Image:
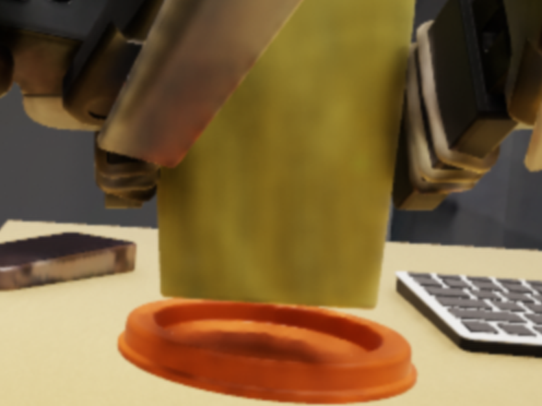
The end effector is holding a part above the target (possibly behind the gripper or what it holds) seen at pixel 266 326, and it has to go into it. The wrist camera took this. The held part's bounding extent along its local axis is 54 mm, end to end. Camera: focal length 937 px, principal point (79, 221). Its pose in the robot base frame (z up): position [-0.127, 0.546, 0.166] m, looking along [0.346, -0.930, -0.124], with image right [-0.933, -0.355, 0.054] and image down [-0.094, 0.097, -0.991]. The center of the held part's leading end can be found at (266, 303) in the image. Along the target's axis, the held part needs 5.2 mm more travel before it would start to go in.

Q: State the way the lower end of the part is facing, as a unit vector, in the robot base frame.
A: [-0.06, 0.19, -0.98]
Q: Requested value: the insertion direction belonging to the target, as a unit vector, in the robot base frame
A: [0.00, 0.00, -1.00]
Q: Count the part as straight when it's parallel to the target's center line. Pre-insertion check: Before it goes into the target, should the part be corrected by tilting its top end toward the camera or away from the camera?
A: Its top end should be tilted 11° toward the camera.
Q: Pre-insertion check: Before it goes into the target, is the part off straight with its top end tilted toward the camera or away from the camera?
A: Its top end is tilted 11° away from the camera.
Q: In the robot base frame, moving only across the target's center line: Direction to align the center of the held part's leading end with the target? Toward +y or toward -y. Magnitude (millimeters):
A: -y, 5.8 mm
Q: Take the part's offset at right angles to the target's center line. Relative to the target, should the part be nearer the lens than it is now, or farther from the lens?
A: Farther
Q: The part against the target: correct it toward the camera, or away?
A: away
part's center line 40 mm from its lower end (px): (276, 73)
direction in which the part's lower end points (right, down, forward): [-0.06, 1.00, -0.08]
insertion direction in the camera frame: [-0.05, 0.99, 0.12]
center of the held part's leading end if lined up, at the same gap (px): (268, 297)
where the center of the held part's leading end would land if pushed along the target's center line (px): (263, 333)
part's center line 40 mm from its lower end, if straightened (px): (284, 67)
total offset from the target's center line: 5.8 mm
